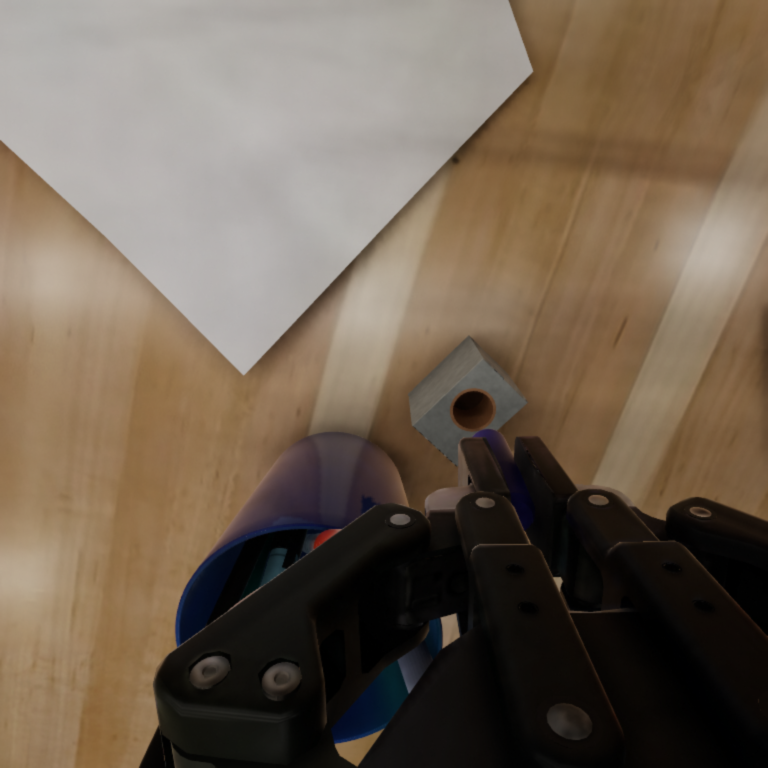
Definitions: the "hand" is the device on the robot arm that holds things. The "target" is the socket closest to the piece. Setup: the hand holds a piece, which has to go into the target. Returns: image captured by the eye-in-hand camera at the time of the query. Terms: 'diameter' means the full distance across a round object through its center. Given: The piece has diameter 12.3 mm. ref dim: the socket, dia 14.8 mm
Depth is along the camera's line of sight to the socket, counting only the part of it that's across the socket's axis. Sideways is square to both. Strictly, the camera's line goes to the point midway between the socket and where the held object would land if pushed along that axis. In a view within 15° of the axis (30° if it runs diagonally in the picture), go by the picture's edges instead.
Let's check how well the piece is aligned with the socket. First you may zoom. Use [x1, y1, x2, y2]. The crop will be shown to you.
[420, 390, 540, 510]
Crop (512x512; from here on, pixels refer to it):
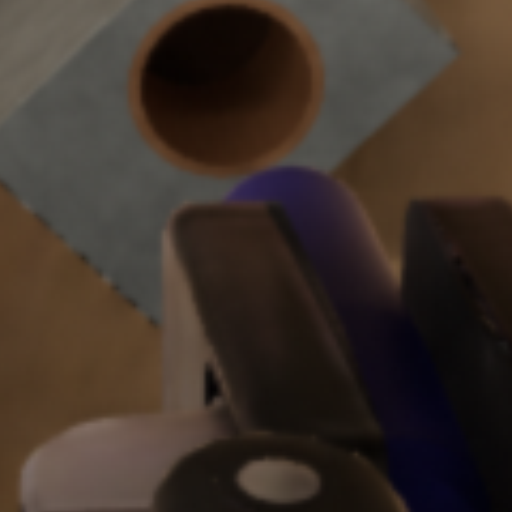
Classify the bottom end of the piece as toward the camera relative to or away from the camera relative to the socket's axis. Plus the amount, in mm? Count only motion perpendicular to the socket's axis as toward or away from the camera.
away, 2.0 mm
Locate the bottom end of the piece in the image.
(286, 239)
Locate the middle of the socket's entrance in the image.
(226, 86)
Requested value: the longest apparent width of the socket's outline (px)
173 px
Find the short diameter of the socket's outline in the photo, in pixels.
159 px
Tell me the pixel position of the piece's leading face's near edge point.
(257, 168)
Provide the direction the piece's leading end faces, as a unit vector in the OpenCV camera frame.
[0.02, -0.28, 0.96]
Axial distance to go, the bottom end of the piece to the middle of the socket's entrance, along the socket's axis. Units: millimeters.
28.7 mm
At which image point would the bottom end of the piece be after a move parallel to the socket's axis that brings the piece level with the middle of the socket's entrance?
(232, 107)
